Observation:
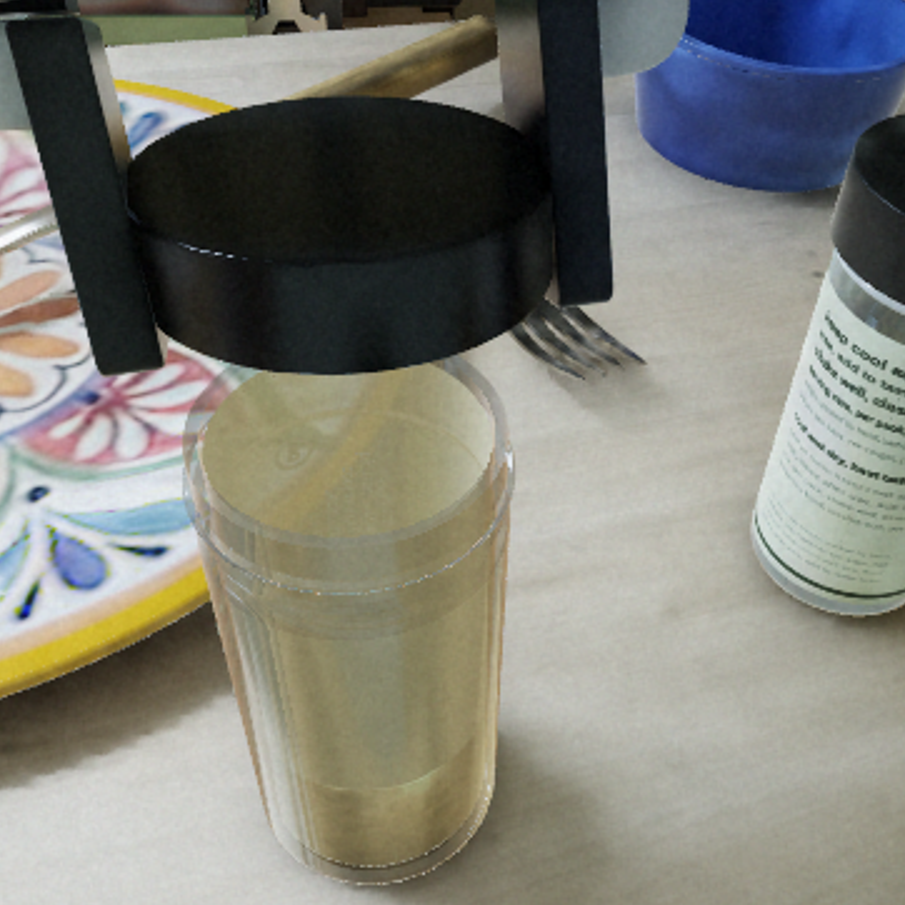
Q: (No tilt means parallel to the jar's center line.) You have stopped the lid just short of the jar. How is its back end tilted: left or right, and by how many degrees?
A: Left, 2°
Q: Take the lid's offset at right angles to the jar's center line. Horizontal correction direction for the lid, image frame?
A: left
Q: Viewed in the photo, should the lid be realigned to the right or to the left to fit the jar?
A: Left
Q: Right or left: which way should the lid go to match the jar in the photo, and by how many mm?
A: Left, 2.0 mm
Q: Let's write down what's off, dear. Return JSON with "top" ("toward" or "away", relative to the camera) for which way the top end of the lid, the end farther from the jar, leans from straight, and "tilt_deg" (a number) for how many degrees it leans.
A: {"top": "away", "tilt_deg": 8}
